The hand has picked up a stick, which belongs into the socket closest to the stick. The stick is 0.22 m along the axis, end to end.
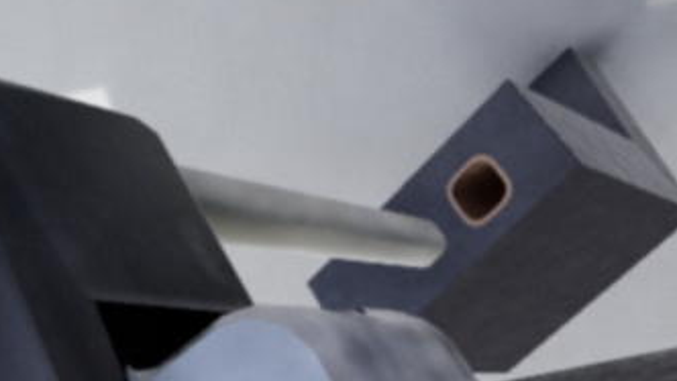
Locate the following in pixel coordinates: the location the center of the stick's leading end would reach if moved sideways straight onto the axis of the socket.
(443, 179)

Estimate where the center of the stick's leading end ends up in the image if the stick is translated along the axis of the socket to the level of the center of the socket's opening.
(462, 251)

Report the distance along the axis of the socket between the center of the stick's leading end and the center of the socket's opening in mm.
9.6 mm

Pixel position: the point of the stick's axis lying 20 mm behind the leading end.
(352, 231)

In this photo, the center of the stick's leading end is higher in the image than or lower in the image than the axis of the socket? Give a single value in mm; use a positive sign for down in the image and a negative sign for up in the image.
9.0

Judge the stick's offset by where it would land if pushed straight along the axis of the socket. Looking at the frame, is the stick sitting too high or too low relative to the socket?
Too low

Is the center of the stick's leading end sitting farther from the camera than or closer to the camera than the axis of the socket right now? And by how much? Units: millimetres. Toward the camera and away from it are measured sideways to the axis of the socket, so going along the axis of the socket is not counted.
0.0 mm

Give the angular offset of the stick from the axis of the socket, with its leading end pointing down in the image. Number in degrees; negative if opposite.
0

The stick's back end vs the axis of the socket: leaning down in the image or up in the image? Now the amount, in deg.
0°

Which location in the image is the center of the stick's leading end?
(426, 244)

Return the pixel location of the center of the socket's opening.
(478, 190)

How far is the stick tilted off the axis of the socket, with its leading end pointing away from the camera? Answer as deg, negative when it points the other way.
6

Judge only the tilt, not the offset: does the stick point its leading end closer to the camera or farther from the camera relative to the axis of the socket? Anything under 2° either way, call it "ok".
Farther

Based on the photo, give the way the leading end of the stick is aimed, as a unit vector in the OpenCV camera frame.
[0.57, 0.09, 0.81]

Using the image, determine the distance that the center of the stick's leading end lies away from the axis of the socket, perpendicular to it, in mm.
9.0
